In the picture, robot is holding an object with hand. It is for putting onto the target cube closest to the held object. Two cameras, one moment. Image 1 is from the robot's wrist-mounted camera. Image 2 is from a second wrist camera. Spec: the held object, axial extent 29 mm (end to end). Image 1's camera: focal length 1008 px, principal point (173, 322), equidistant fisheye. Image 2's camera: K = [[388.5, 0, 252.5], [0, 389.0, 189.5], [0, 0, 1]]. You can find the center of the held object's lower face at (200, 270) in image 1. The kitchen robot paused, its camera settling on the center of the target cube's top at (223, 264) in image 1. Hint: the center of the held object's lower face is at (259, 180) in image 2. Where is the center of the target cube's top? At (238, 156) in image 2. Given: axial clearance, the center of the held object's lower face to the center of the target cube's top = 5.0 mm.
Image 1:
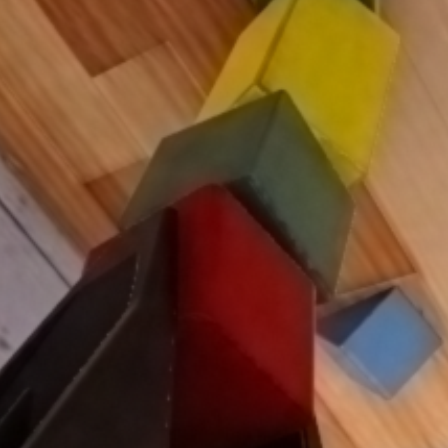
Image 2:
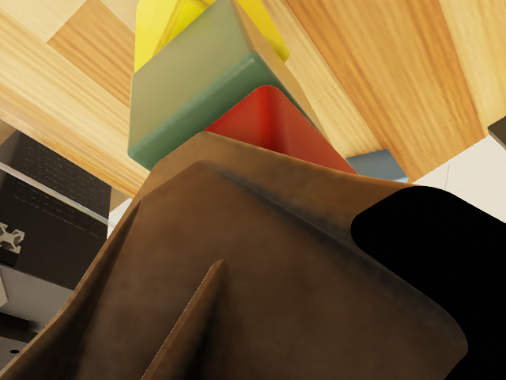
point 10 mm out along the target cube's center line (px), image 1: (208, 302)
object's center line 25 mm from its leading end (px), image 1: (186, 383)
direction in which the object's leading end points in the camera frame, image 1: [0.10, -0.72, 0.69]
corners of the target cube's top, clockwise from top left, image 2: (122, 156), (255, 49), (339, 155), (227, 228)
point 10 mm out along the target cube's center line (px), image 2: (248, 193)
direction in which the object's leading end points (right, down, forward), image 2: [-0.01, -0.69, 0.72]
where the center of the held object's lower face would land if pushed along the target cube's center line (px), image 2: (253, 162)
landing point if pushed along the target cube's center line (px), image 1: (208, 252)
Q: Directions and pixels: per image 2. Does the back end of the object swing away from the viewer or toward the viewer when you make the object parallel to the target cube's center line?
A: away
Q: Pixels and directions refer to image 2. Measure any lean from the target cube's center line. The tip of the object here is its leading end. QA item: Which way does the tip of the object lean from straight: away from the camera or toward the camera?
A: The tip leans 3° away from the camera.
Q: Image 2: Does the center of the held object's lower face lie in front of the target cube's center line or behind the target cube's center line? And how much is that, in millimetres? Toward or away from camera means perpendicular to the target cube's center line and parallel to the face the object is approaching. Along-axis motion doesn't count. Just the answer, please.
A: behind, 2.5 mm
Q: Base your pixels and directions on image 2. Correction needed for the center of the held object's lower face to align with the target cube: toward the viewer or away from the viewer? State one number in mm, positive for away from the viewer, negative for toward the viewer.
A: -2.5
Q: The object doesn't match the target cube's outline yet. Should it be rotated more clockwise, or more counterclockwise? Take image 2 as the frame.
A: It should be rotated more clockwise.
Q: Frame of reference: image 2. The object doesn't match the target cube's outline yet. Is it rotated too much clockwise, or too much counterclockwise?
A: It's rotated too much counterclockwise.
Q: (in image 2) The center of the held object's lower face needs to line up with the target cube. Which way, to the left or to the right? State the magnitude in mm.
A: left, 2.4 mm
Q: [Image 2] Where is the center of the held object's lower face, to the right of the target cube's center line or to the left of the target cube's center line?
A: right
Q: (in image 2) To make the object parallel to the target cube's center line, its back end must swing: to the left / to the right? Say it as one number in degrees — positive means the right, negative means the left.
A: 10
